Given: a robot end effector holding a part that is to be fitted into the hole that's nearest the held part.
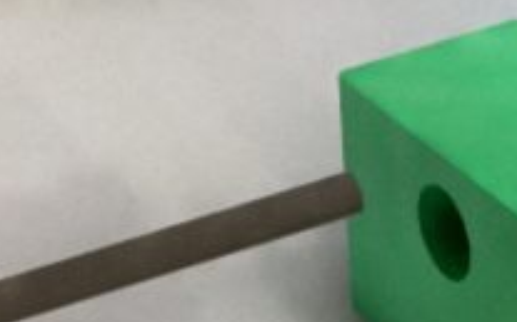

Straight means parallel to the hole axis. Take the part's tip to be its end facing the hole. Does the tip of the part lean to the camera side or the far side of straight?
It leans to the camera side, by 6°.

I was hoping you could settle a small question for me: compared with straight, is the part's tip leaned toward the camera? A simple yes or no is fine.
Yes

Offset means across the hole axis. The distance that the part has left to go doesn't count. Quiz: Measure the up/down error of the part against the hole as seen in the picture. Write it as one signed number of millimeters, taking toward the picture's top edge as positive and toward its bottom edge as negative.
+6.5 mm

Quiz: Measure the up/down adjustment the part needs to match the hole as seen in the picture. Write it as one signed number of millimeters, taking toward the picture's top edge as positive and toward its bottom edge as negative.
-6.5 mm

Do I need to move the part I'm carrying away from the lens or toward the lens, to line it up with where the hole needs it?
I need to move it away from the lens.

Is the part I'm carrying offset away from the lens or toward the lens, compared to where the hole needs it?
It's offset toward the lens.

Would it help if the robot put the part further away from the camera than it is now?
Yes
